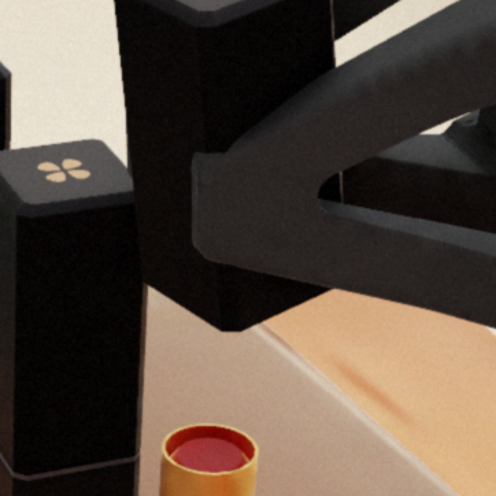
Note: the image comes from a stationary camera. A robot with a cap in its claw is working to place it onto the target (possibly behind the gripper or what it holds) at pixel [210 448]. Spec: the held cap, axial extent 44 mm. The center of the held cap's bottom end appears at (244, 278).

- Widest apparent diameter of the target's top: 97 px
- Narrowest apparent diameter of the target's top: 51 px
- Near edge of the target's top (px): (208, 474)
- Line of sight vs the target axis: 58°
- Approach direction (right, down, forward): [-0.05, 0.85, 0.52]
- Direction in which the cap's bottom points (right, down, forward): [0.08, 0.83, 0.56]
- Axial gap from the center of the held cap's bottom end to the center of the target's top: 0.0239 m
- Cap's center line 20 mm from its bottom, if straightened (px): (254, 139)
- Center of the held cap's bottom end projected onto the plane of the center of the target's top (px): (234, 432)
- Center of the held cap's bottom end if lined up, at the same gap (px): (219, 293)

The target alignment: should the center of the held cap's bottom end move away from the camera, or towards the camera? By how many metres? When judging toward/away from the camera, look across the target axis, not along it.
0.0046 m towards

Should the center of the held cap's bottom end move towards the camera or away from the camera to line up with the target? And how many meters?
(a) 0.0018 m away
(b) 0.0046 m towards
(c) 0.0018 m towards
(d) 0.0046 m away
b

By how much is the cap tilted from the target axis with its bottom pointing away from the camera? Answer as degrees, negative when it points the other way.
+3

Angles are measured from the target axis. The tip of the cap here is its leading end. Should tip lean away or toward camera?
toward

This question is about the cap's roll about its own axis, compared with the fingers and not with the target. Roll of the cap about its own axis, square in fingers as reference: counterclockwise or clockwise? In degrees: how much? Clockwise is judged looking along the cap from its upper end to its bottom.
13° counterclockwise

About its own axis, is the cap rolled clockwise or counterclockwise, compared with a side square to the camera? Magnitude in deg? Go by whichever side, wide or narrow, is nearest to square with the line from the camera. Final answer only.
35° counterclockwise

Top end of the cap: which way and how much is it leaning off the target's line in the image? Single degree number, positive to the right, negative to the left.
-7°

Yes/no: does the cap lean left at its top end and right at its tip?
yes
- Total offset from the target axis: 0.0056 m
